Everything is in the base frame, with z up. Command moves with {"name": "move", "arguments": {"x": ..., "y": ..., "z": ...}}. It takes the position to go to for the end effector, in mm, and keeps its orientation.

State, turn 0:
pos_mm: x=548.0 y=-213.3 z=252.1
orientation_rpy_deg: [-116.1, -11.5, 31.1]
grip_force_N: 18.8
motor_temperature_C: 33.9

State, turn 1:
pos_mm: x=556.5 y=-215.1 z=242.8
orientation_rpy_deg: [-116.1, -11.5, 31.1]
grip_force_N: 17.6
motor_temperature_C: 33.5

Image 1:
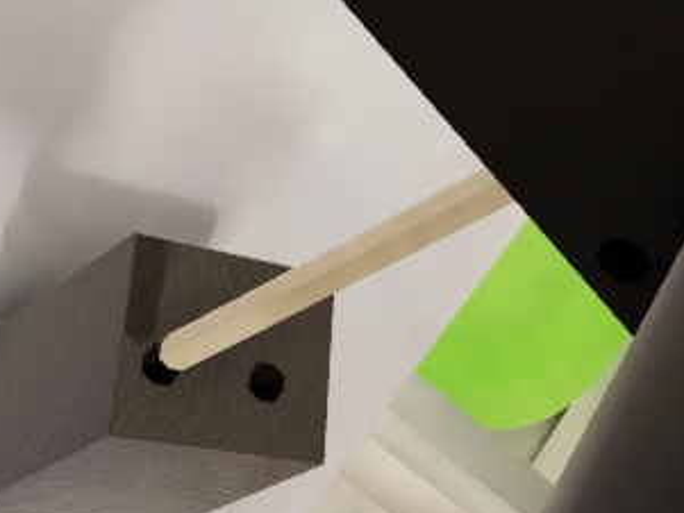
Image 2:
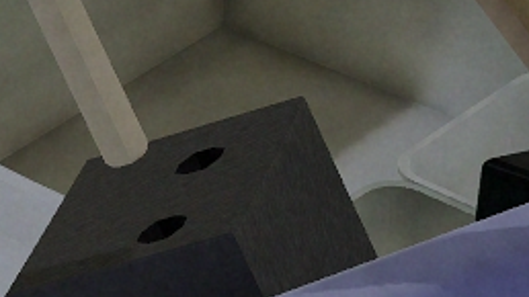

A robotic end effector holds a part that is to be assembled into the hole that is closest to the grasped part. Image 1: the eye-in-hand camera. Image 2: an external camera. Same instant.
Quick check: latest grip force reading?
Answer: 17.6 N

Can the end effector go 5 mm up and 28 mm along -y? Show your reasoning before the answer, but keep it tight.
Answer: Now at x=556.5 y=-215.1 z=242.8
Move by x=0.0 y=-28.0 z=5.0
x: 556.5 + 0.0 = 556.5
y: -215.1 - 28.0 = -243.1
z: 242.8 + 5.0 = 247.8
Answer: {"name": "move", "arguments": {"x": 556.5, "y": -243.1, "z": 247.8}}

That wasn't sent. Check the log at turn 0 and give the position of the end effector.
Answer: x=548.0 y=-213.3 z=252.1
